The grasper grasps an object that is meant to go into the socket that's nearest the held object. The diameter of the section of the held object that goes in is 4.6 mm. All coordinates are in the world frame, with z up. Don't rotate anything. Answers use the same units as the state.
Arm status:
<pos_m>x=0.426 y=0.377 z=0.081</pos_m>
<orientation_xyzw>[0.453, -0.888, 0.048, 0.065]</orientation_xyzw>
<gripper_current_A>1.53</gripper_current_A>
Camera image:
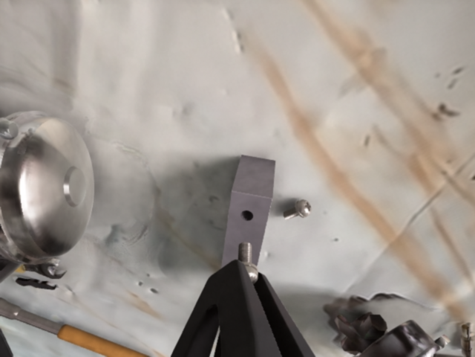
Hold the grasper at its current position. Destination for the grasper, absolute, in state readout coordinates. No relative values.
x=0.426 y=0.377 z=0.081
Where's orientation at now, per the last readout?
[0.453, -0.888, 0.048, 0.065]
